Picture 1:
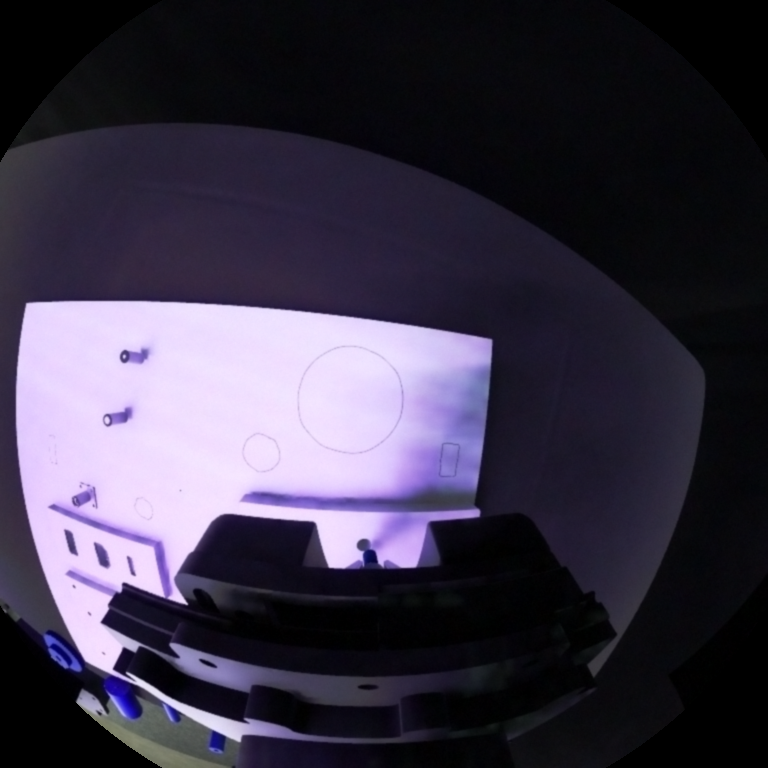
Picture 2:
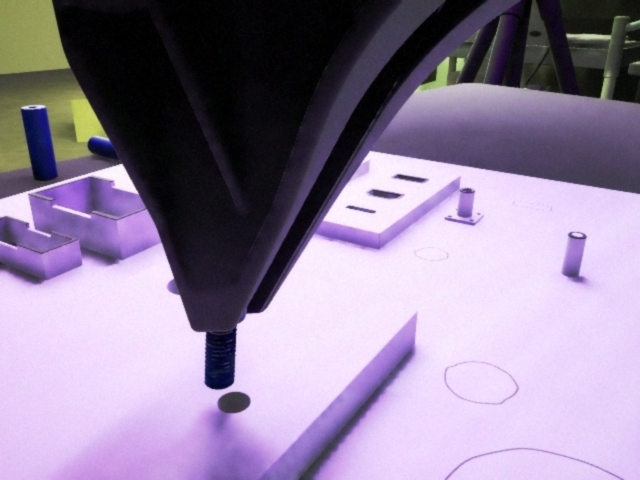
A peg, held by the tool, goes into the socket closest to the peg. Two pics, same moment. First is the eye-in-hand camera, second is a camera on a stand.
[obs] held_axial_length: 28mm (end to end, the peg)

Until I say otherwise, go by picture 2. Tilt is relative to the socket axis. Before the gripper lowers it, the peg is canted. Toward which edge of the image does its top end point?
Right

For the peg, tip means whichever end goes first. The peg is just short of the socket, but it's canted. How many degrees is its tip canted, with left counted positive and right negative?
+5.0°

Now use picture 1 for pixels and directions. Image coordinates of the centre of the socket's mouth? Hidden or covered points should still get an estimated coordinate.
(364, 545)

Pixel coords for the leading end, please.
(369, 554)

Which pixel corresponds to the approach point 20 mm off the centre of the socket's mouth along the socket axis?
(369, 562)

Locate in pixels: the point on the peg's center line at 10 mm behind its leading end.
(370, 562)

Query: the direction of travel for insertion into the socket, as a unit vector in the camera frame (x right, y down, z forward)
[-0.20, 0.00, 0.98]

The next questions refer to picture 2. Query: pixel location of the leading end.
(219, 381)

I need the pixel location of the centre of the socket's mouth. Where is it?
(233, 402)

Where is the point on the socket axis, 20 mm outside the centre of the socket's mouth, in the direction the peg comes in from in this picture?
(230, 339)

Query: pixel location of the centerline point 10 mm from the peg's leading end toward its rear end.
(220, 349)

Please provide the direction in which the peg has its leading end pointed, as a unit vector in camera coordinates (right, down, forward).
[-0.09, 0.93, 0.34]

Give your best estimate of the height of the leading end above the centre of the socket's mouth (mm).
7.0

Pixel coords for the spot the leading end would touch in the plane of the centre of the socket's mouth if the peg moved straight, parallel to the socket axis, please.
(220, 403)

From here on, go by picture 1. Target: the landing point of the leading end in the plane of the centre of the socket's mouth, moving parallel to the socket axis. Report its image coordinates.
(367, 548)

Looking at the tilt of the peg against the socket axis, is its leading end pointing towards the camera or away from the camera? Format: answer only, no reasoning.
Away

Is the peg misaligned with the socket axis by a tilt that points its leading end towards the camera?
No
